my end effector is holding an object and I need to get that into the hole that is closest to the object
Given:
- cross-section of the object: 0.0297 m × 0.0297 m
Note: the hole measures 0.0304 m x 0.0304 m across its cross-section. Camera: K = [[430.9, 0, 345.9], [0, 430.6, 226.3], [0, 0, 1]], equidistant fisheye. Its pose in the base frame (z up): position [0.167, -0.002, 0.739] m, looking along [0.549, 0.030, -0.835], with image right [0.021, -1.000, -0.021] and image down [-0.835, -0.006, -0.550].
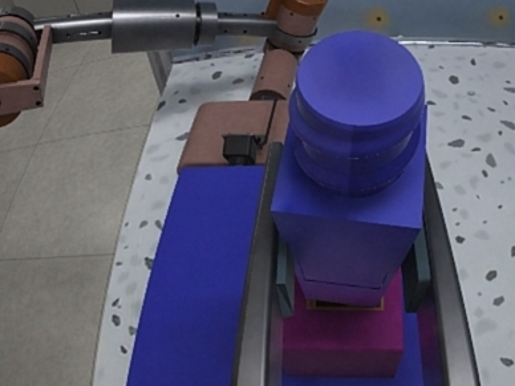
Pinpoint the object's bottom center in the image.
(345, 268)
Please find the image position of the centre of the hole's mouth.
(345, 275)
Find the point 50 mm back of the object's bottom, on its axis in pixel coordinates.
(348, 230)
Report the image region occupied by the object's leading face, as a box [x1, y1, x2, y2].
[305, 231, 383, 307]
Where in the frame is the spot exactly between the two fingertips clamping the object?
(346, 167)
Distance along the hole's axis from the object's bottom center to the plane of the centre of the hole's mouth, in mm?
6.2 mm
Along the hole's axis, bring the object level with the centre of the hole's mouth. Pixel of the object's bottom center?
(345, 275)
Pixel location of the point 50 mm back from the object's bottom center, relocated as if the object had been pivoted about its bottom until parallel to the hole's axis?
(341, 197)
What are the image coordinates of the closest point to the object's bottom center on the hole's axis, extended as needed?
(345, 268)
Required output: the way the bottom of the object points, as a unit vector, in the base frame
[0.24, 0.05, -0.97]
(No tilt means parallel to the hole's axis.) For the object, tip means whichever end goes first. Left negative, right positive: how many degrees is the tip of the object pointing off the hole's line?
-2°
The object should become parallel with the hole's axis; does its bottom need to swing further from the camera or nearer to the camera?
nearer
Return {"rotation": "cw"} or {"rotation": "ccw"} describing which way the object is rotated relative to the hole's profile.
{"rotation": "cw"}
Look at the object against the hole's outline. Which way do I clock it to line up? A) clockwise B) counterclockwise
B
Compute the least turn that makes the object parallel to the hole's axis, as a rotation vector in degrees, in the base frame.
[-3, 14, 0]
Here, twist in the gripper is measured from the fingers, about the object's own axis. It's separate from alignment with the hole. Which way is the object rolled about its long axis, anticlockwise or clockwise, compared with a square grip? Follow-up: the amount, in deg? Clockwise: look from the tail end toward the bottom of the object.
clockwise, 8 degrees
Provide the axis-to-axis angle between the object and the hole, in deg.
14 degrees
